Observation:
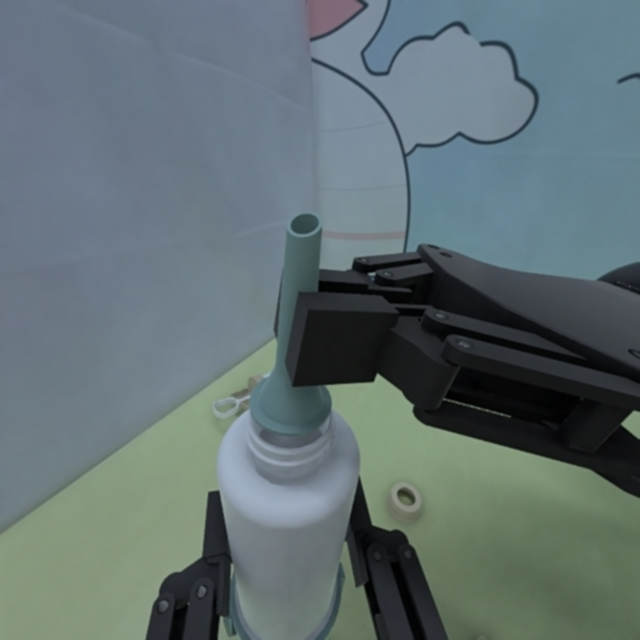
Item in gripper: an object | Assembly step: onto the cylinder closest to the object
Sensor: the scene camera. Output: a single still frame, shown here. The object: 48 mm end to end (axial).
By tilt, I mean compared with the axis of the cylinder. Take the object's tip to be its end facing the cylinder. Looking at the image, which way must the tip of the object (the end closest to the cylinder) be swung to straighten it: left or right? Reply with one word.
right
